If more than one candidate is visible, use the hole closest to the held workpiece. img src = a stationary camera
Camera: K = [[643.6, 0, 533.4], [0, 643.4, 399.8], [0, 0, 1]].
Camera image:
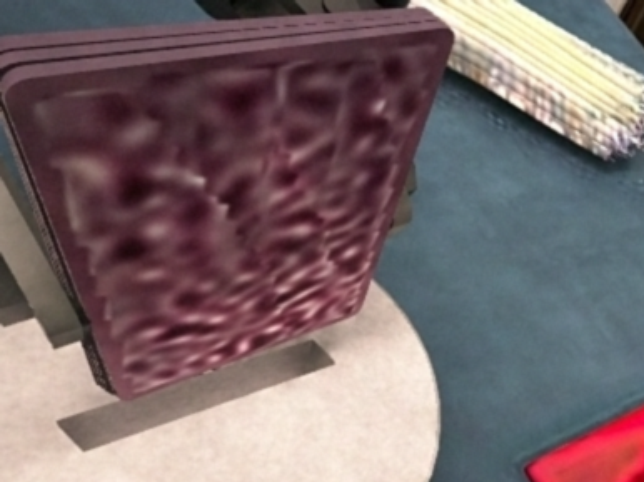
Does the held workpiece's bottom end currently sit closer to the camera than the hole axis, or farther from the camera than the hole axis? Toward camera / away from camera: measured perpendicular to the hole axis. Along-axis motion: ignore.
Farther

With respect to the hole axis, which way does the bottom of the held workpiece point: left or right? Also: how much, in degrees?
Right, 0.3 degrees

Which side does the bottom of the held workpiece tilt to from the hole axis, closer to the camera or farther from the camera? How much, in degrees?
Farther, 5.4 degrees

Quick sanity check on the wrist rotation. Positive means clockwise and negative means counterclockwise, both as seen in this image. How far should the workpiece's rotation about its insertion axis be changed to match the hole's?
2.1°

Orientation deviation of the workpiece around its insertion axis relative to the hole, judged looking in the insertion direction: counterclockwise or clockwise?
counterclockwise

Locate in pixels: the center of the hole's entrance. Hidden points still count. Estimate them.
(210, 389)

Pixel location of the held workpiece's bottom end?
(239, 349)

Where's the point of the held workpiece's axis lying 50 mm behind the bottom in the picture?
(247, 226)

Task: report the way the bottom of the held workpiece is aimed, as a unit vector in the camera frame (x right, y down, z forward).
[-0.41, 0.38, 0.83]

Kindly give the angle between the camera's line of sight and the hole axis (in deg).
28.5 degrees

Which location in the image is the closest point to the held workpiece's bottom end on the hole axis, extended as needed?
(210, 357)

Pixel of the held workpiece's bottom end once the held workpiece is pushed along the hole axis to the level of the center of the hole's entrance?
(237, 380)
